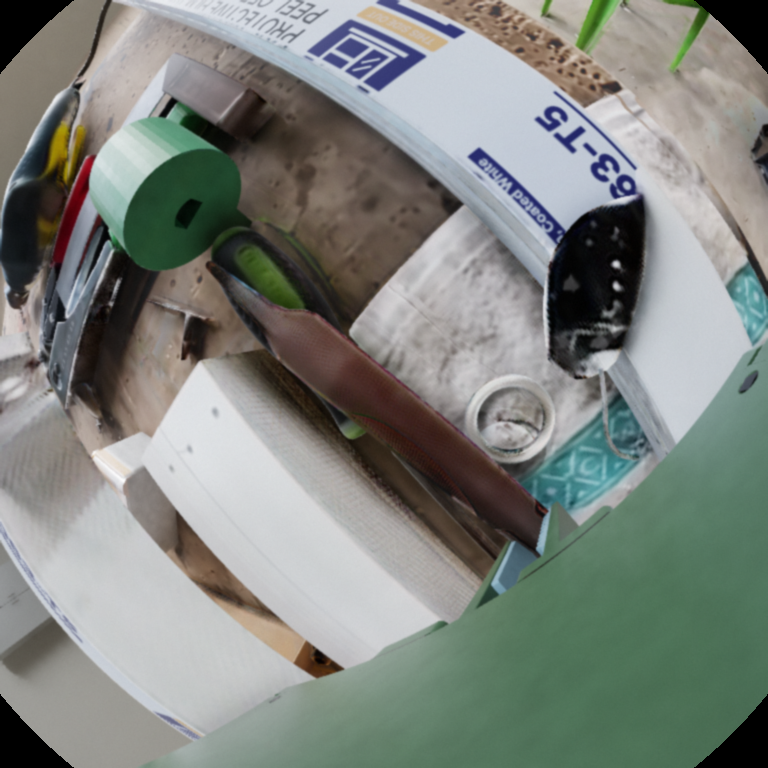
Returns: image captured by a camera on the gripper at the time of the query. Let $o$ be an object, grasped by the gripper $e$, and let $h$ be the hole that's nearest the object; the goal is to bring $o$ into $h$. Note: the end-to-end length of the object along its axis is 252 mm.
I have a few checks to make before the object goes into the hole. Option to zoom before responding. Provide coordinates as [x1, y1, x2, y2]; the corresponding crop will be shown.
[90, 140, 270, 320]
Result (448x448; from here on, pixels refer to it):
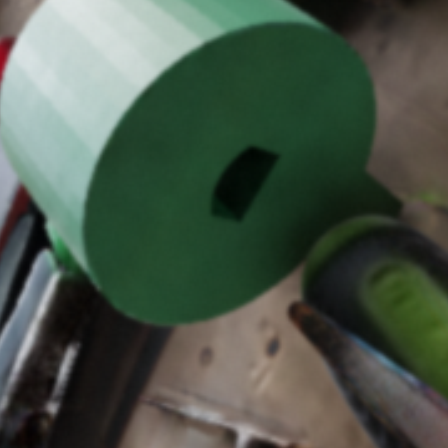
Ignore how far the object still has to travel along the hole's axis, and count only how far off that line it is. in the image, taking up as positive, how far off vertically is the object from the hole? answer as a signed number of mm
-8.3 mm
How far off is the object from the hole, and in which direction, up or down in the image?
8.3 mm down
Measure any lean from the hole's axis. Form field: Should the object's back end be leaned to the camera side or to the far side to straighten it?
The back end should be leaned 7° to the camera side.
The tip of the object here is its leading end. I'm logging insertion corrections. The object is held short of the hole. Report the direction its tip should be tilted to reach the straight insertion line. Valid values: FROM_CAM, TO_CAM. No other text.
FROM_CAM
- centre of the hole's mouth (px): (240, 183)
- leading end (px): (293, 307)
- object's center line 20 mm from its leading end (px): (378, 382)
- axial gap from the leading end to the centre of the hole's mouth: 28.9 mm
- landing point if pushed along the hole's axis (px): (206, 219)
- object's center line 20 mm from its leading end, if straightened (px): (368, 382)
